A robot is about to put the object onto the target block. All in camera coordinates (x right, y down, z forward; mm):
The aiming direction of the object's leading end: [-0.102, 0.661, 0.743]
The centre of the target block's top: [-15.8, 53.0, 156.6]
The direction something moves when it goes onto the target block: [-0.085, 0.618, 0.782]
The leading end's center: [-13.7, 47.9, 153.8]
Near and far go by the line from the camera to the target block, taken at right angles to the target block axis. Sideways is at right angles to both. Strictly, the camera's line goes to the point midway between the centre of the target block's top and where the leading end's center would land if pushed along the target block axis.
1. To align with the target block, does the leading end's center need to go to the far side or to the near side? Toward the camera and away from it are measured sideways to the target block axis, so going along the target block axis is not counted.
Near side
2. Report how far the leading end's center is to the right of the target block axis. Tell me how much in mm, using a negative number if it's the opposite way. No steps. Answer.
1.6
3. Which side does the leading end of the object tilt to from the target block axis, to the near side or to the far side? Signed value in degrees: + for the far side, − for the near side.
-3
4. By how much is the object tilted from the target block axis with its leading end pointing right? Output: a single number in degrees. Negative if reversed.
-1
